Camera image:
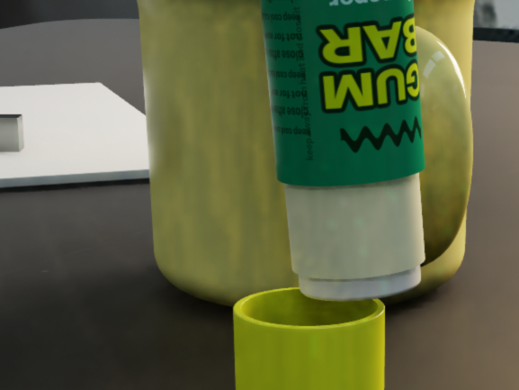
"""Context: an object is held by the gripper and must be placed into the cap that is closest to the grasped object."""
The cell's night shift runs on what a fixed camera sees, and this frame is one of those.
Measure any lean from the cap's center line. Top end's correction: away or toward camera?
toward
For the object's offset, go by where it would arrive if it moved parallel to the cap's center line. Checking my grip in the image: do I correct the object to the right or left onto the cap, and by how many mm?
Left, 10.4 mm
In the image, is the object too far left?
No
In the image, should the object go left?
Yes
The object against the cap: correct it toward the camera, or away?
toward the camera
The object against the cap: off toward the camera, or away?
away
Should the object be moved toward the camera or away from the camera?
toward the camera
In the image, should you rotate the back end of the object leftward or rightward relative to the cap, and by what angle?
Rightward, 5°
